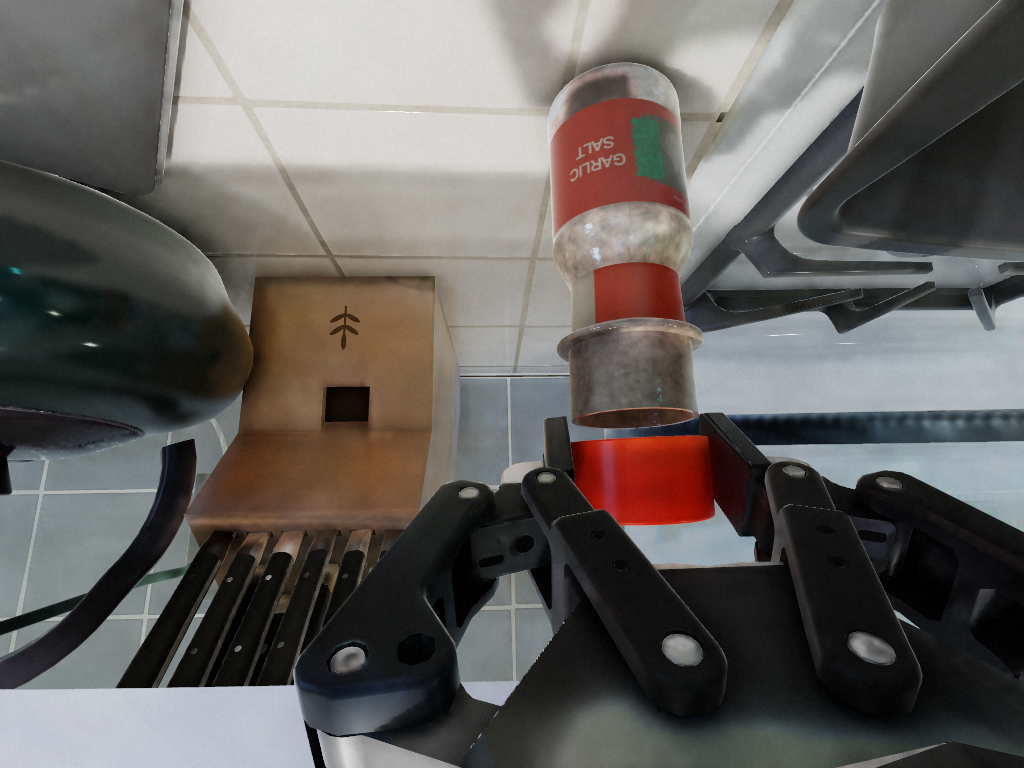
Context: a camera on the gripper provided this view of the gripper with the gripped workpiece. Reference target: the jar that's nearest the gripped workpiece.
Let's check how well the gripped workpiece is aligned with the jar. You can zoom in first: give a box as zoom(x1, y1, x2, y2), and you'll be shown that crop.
zoom(520, 380, 740, 600)
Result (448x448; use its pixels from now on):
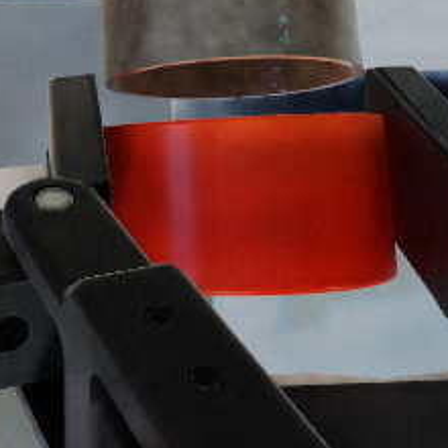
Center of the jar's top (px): (231, 80)
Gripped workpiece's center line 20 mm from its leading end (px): (244, 255)
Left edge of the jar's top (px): (104, 87)
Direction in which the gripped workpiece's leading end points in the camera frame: [-0.04, -0.99, 0.15]
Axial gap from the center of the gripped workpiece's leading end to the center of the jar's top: 5.5 mm
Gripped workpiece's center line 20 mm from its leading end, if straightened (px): (244, 256)
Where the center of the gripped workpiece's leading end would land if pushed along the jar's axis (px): (232, 86)

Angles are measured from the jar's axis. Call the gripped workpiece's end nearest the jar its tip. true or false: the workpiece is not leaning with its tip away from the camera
true

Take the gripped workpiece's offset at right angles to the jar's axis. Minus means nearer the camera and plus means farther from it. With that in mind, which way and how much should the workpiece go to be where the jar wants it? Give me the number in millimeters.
-5.9 mm
